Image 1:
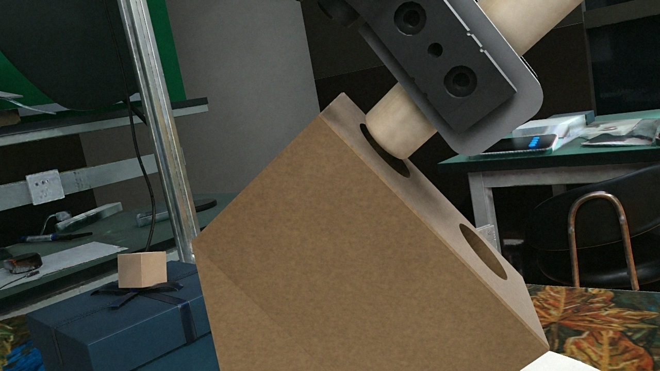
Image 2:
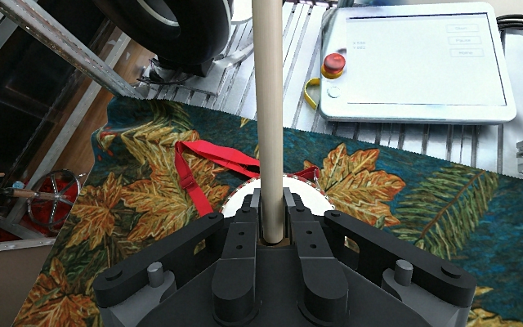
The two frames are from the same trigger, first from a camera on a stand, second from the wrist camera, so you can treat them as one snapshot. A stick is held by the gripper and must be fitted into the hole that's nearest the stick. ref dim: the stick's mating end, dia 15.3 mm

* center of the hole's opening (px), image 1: (385, 150)
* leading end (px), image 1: (383, 139)
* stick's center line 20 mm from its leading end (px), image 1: (443, 82)
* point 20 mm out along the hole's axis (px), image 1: (445, 95)
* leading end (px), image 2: (273, 237)
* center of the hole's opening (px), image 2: (271, 237)
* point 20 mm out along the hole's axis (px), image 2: (267, 215)
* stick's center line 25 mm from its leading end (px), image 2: (272, 209)
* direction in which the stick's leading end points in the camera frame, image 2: [0.04, 0.95, 0.32]
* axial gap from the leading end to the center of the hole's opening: 2.0 mm
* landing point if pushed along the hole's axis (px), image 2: (273, 239)
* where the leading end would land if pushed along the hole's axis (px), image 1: (377, 144)

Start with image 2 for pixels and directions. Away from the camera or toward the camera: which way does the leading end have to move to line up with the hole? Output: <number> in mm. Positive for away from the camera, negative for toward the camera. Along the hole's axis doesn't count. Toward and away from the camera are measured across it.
2.5

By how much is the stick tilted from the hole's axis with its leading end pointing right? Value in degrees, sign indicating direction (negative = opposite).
-6

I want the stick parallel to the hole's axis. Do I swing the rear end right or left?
left

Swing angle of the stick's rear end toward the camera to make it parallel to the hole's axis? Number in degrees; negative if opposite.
-1
